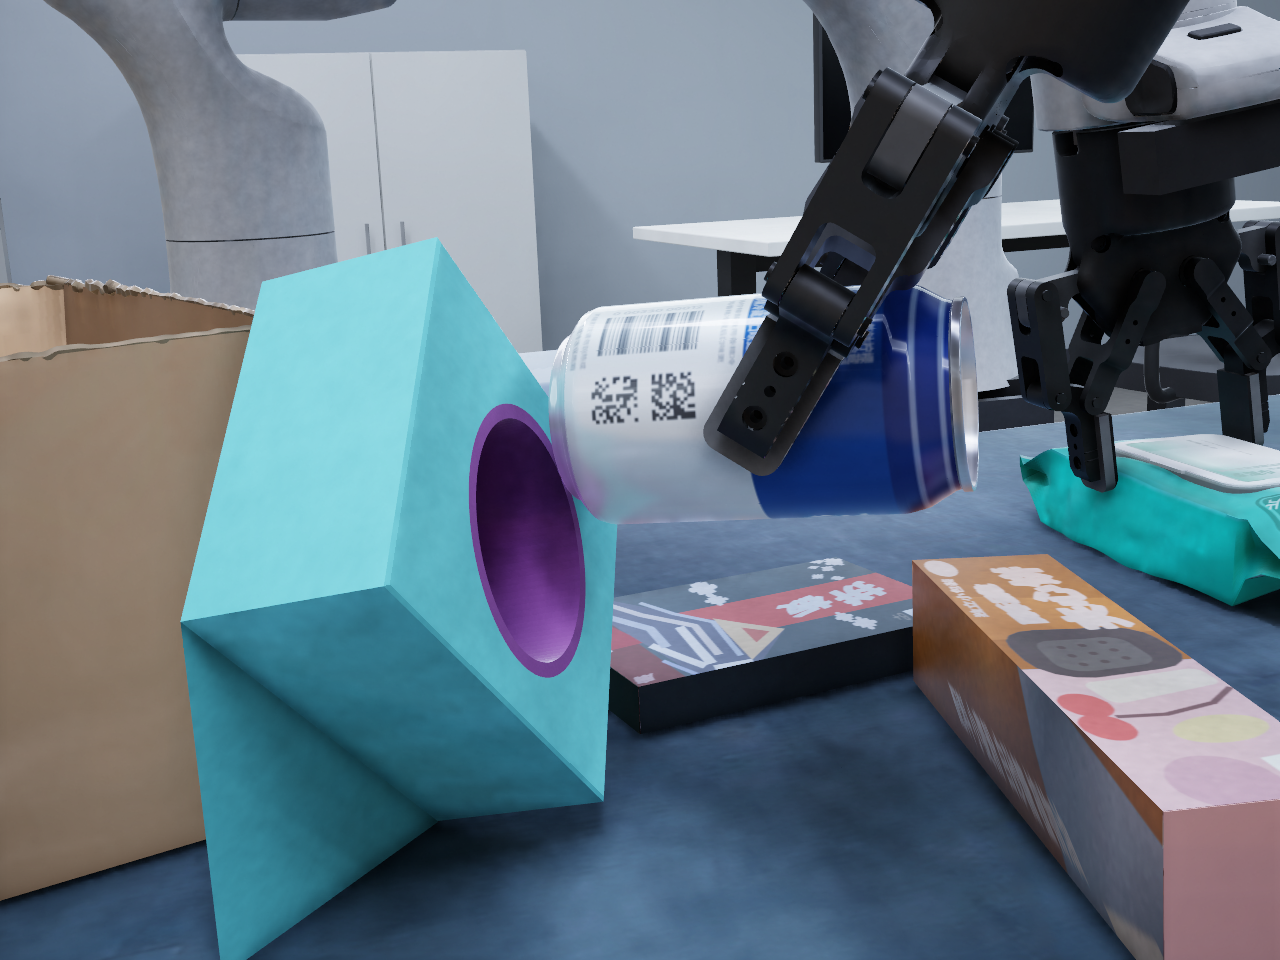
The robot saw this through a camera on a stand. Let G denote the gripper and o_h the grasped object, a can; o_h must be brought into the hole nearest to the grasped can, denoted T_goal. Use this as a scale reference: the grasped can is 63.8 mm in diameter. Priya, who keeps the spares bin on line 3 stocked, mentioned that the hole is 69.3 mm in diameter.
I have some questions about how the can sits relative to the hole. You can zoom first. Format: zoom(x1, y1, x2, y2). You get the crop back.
zoom(460, 150, 1150, 840)
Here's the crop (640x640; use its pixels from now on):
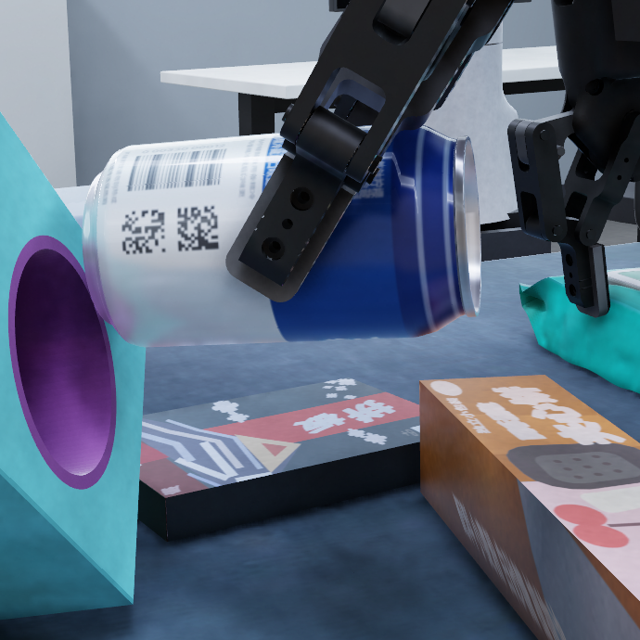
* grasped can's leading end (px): (108, 248)
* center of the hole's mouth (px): (66, 361)
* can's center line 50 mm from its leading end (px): (261, 239)
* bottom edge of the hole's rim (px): (88, 473)
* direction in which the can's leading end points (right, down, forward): [-0.95, 0.04, 0.30]
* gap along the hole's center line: 11 mm
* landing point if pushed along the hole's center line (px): (77, 254)
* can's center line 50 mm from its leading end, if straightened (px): (258, 217)
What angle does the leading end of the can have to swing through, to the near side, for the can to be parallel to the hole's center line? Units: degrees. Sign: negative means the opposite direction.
0
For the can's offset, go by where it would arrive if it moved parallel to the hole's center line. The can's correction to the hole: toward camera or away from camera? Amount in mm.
Toward camera, 26 mm.
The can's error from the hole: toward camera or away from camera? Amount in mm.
Away from camera, 26 mm.
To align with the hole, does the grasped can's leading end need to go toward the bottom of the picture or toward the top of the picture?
down
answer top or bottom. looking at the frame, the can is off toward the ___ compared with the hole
top
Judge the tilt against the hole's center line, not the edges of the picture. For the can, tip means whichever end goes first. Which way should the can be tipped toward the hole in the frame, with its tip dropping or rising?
dropping
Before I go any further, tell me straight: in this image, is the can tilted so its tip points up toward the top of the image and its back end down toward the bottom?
Yes
